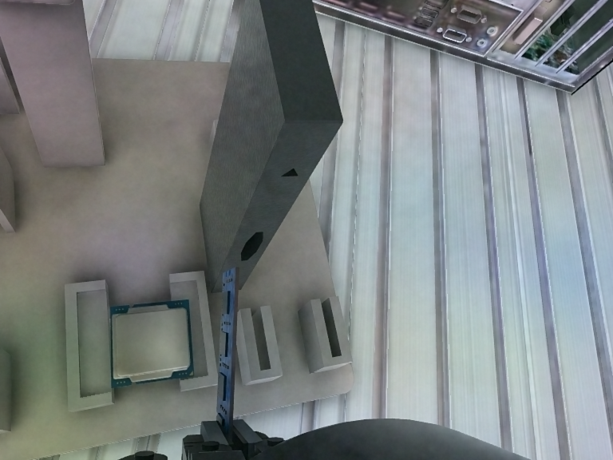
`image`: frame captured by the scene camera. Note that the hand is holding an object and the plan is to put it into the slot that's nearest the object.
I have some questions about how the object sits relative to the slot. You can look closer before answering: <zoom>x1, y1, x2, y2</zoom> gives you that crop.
<zoom>60, 130, 360, 430</zoom>
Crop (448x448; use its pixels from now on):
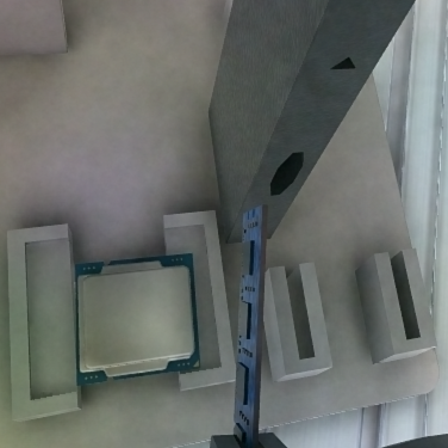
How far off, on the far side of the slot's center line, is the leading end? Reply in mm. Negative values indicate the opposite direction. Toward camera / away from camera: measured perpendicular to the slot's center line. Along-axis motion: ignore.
-14
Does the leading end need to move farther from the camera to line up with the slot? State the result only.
Yes
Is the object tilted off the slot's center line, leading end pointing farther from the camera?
No
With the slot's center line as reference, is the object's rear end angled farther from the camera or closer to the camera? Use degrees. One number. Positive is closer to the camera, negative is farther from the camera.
-11.8
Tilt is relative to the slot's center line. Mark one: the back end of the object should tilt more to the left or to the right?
right
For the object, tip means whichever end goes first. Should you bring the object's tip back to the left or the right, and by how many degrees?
The left, 11.2°
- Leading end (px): (254, 209)
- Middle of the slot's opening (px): (285, 175)
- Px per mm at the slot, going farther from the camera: 1.2
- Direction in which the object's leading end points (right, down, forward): [0.02, -0.99, 0.16]
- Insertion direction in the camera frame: [-0.19, -0.92, 0.34]
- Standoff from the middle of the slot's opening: 13 mm
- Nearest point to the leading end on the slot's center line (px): (293, 218)
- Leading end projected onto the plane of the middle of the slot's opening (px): (247, 163)
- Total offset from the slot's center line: 17 mm
